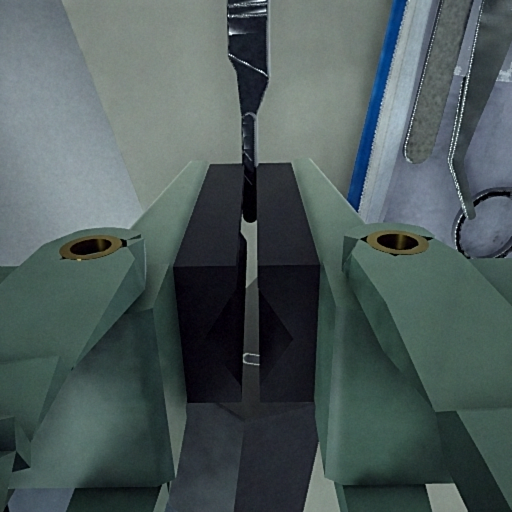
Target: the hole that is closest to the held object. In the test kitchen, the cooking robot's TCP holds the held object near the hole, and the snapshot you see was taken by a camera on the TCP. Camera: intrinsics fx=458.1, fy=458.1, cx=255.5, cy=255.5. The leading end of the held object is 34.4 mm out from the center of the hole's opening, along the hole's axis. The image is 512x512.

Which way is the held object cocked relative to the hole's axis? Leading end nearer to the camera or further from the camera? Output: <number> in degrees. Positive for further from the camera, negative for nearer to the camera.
-15
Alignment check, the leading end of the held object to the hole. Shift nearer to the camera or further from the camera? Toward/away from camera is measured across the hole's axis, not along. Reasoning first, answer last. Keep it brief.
Leading end at (250, 222), hole at (254, 359)
Gap along the axis ≈ 34.4 mm
Pushed straight in, it lands at (237, 351)
Its miss has a component of 5.7 px further from the camera
Scale that way ≈ 2.51 px/mm
Offset = 5.7 / 2.51 = 2.3 mm
Answer: nearer
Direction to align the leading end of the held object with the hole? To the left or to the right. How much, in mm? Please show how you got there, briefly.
Leading end at (250, 222), hole at (254, 359)
Gap along the axis ≈ 34.4 mm
Pushed straight in, it lands at (237, 351)
Its miss has a component of 18.6 px to the left
Scale that way ≈ 4.06 px/mm
Offset = 18.6 / 4.06 = 4.6 mm
Answer: right, 4.6 mm
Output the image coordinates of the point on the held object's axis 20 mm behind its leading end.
(249, 127)
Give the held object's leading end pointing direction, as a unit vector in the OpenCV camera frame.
[0.01, 0.98, 0.18]
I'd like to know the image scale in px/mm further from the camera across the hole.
2.6
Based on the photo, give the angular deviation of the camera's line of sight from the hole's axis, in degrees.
52 deg
